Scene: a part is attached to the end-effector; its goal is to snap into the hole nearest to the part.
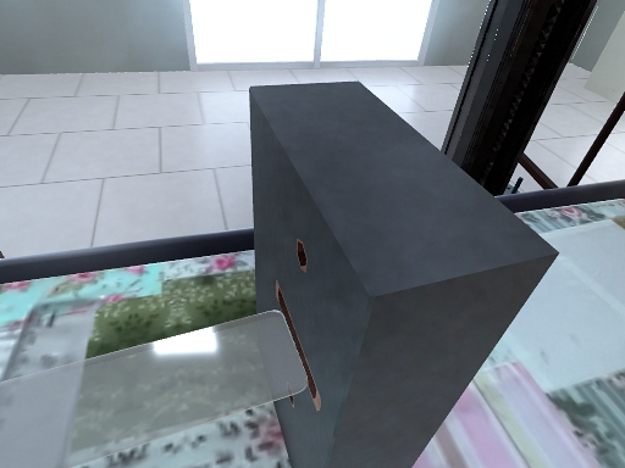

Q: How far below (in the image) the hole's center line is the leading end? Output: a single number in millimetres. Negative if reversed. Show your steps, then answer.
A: Leading end at (294, 344), hole at (294, 339)
Gap along the axis ≈ 1.3 mm
Pushed straight in, it lands at (299, 342)
Its miss has a component of 4.8 px toward the bottom of the picture
Scale that way ≈ 3.77 px/mm
Offset = 4.8 / 3.77 = 1.3 mm
Final answer: 1.3
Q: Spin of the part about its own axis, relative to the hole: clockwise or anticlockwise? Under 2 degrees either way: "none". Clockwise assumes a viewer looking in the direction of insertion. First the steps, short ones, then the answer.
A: Across its leading end, its midline runs from (281, 310) to (310, 386)
Matched to the hole, that would run from (281, 303) to (311, 393)
So it's rolled about 13° anticlockwise
Final answer: Anticlockwise
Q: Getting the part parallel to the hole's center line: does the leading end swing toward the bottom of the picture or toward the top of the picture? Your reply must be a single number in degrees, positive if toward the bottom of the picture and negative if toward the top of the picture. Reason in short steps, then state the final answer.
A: Leading end at (294, 344)
50 mm back along its center line: (92, 403)
If it were straight, that would be at (85, 398)
The difference has a component of 6.7 px toward the bottom of the picture
At about 4.51 px/mm, that's 6.7 / 4.51 = 1.5 mm
Its tail end leans asin(1.5 / 50) = 2° that way, so its leading end points toward the top of the picture
Final answer: 2
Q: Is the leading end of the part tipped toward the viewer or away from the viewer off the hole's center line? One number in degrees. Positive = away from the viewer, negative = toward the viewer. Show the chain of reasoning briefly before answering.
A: If it were straight, the part would be seen about 79° from end-on
It's seen about 83° from end-on
Its tail end leans 83 - 79 = 4° away from the viewer, so its leading end points toward the viewer
Final answer: -4
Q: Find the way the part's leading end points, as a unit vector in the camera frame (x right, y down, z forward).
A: [0.95, -0.21, 0.23]
